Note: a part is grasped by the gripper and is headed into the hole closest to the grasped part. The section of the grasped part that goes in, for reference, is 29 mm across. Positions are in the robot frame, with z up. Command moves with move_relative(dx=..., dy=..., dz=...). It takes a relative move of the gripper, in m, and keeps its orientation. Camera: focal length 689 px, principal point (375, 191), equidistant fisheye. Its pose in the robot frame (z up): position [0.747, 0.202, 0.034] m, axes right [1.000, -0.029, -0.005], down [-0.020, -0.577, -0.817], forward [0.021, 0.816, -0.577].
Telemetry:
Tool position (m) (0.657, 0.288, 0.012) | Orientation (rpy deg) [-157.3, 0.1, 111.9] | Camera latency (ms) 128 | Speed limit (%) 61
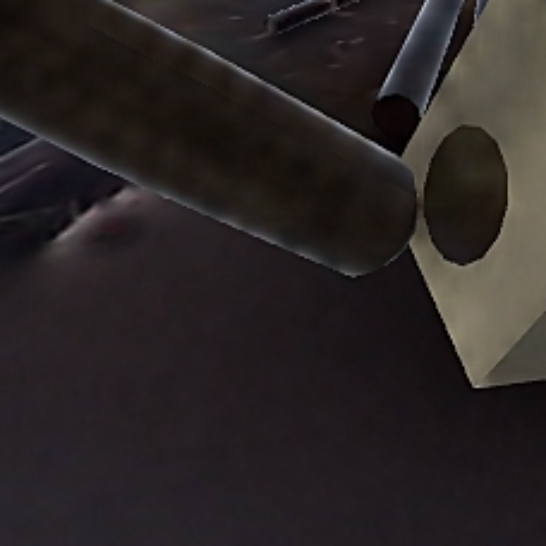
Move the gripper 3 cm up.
move_relative(dx=0.000, dy=0.000, dz=0.030)
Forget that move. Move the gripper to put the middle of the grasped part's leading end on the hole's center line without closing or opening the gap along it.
move_relative(dx=0.005, dy=-0.002, dz=0.010)
